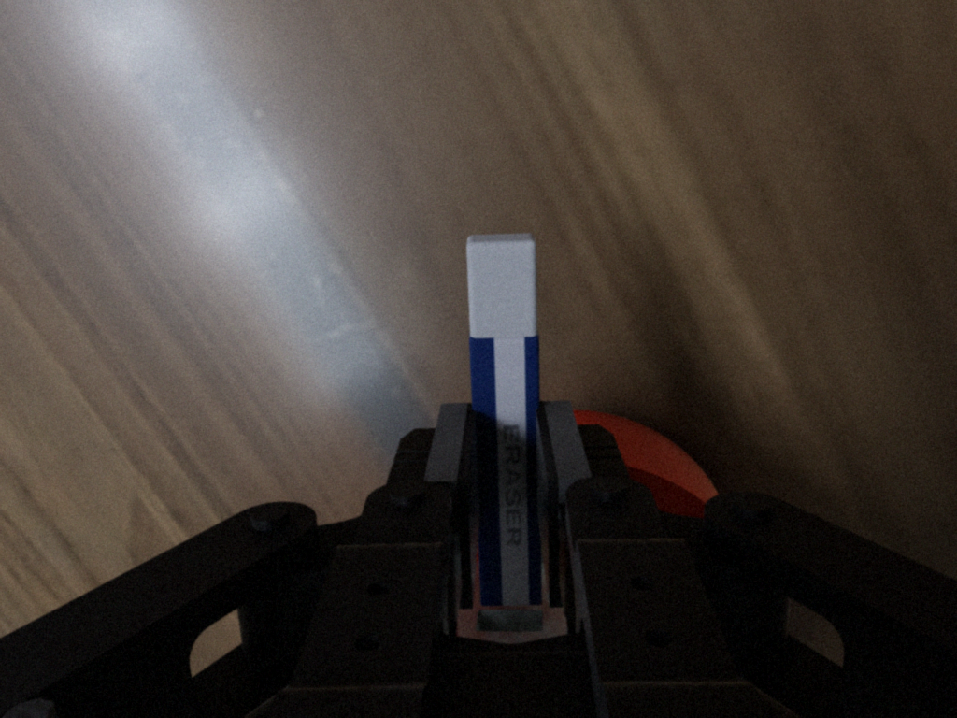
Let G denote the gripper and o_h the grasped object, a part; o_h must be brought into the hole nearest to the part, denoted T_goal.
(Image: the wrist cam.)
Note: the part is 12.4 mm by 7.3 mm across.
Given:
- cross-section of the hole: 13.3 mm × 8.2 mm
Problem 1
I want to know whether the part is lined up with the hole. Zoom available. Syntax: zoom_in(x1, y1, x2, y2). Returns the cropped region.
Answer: zoom_in(350, 390, 670, 710)
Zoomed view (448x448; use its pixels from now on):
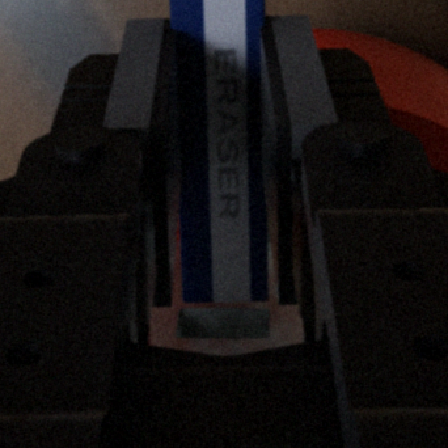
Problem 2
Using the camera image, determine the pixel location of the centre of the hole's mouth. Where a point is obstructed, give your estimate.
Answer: (223, 323)
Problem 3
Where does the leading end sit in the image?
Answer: (224, 288)
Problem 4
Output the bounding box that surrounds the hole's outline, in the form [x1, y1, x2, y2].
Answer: [174, 308, 269, 339]
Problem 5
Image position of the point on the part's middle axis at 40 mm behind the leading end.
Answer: (218, 42)
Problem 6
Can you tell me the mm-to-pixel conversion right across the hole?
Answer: 6.9
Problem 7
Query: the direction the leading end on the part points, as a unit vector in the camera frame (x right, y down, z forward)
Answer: [0.04, 0.93, 0.37]
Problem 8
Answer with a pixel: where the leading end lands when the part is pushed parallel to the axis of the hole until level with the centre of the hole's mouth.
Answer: (225, 308)
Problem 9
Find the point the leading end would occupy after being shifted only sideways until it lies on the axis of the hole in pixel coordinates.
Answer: (222, 302)
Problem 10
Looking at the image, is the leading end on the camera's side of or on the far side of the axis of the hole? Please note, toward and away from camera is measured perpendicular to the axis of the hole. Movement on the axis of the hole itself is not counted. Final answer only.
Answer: Far side
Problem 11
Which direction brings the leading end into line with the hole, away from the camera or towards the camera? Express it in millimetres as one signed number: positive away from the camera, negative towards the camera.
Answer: -4.1
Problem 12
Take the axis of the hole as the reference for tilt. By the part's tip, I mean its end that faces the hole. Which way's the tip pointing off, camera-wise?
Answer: Away from the camera.
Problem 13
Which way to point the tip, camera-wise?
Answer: Toward the camera.
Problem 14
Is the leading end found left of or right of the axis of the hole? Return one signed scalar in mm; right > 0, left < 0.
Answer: 0.5
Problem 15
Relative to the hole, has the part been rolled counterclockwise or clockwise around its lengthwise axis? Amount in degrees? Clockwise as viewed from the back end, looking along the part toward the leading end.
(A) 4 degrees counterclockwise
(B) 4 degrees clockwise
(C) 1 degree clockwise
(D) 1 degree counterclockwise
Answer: A
